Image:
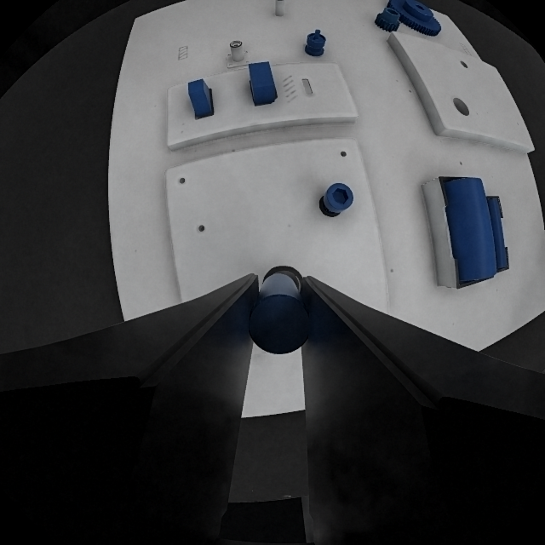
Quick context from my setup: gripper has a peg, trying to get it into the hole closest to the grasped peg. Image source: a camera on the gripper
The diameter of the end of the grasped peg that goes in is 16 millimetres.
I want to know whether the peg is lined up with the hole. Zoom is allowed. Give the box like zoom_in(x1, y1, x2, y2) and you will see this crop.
zoom_in(230, 230, 330, 330)
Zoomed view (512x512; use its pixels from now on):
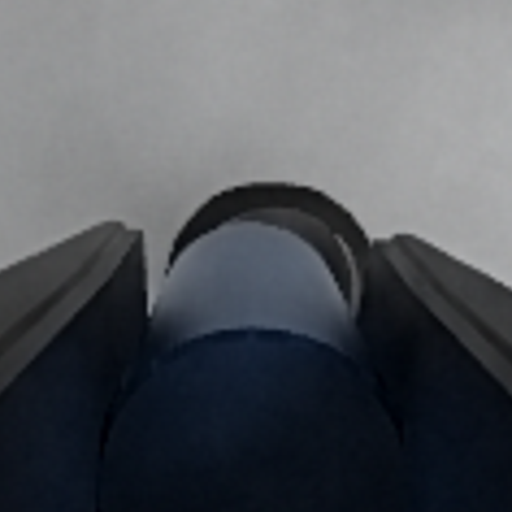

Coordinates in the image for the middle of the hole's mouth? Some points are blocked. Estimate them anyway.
(274, 293)

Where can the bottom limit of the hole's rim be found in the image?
(274, 378)

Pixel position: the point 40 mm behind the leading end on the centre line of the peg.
(253, 437)

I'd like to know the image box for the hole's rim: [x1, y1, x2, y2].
[189, 208, 360, 377]

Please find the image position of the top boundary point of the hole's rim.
(275, 206)

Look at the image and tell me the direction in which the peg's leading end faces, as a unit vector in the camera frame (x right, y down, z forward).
[0.02, -0.10, 0.99]

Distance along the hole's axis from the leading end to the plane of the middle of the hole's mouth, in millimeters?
Can't tell exactly when looking along the axis: about 9 to 22 mm. A side view would settle it.

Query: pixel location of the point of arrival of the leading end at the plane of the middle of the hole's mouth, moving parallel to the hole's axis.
(246, 295)

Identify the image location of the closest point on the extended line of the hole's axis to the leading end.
(281, 308)

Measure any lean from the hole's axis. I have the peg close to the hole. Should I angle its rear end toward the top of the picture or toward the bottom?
Top

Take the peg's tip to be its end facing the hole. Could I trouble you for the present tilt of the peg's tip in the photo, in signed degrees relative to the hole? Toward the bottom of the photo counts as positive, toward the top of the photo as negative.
-3°

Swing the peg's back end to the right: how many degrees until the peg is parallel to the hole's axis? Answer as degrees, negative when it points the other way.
1
